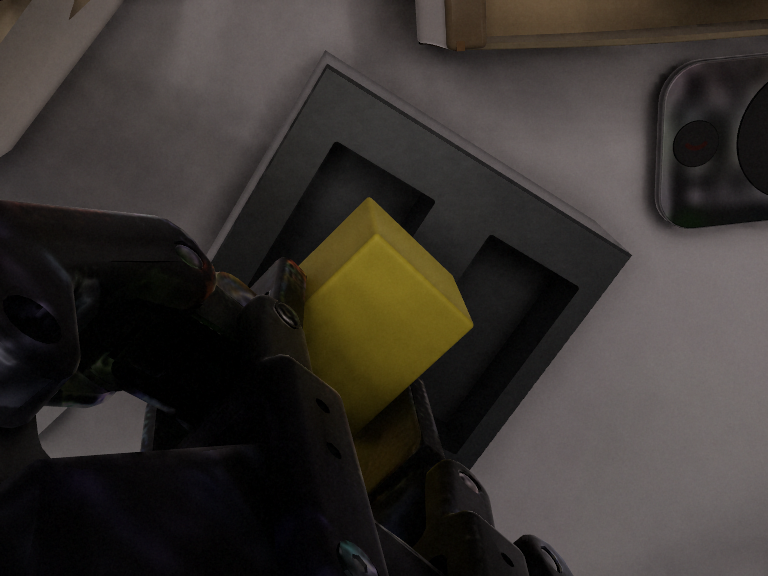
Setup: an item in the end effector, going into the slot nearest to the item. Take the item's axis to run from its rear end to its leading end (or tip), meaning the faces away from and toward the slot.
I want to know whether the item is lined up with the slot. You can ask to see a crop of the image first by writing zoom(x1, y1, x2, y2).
zoom(0, 0, 470, 470)
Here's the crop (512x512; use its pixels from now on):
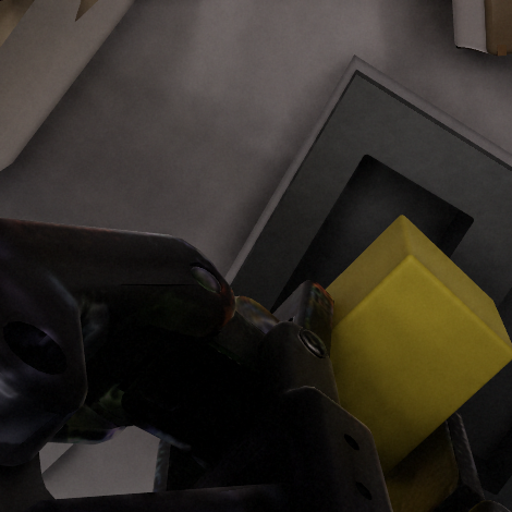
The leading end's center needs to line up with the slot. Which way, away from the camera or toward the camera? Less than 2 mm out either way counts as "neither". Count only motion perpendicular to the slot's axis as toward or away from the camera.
toward
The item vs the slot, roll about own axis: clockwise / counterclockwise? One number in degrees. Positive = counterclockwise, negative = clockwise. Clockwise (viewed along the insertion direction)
-13
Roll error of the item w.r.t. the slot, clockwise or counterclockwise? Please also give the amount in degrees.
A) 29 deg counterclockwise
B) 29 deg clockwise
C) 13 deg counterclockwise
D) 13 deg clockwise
D
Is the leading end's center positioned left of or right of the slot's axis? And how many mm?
0.7 mm left
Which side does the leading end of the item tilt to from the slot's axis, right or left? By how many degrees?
1 deg right
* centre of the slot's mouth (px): (354, 293)
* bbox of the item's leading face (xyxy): [214, 212, 494, 475]
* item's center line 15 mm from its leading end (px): (353, 380)
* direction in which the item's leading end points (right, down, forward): [-0.07, -0.36, 0.93]
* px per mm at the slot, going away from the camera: 4.0
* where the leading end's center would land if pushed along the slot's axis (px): (352, 315)
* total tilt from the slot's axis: 1 deg
